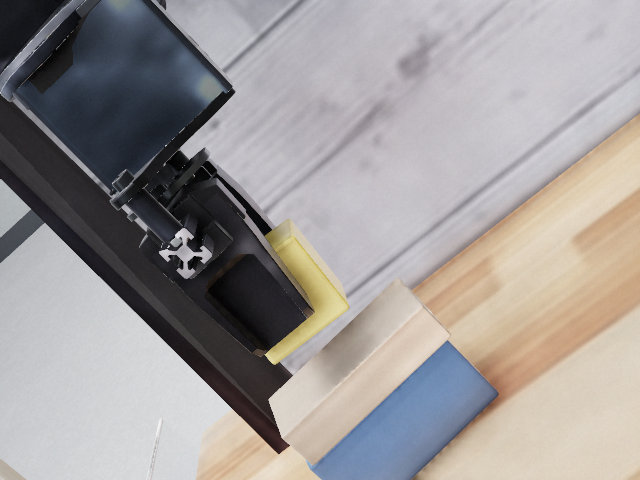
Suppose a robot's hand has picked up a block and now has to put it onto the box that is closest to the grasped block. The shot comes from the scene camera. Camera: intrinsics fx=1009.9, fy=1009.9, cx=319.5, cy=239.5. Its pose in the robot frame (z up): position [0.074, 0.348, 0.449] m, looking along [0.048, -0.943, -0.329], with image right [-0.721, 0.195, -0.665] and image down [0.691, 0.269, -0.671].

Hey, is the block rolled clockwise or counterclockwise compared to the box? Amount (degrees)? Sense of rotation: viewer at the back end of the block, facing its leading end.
clockwise, 3°

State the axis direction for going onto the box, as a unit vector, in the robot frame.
[0.00, 0.00, -1.00]

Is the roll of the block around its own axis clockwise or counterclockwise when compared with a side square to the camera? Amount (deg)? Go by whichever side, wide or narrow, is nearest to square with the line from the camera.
clockwise, 8°

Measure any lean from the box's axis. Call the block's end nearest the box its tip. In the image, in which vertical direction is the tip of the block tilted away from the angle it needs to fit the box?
Down

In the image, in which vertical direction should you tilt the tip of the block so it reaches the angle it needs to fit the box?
Up

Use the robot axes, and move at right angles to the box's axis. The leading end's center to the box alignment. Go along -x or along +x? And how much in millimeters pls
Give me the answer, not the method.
-x, 0.1 mm

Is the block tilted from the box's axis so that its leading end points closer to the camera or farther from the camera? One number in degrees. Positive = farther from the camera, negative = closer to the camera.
-6

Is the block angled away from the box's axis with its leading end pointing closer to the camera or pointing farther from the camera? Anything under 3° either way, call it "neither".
closer

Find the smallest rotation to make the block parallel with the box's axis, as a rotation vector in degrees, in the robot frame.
[-7, 6, 0]

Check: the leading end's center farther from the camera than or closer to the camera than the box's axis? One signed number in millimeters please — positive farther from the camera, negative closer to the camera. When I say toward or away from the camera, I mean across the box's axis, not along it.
+0.2
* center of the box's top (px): (341, 354)
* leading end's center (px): (309, 324)
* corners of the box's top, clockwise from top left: (267, 399), (397, 275), (422, 304), (280, 438)
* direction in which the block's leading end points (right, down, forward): [0.60, 0.77, 0.22]
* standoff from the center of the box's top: 14.8 mm
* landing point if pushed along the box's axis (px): (340, 354)
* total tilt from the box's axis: 9°
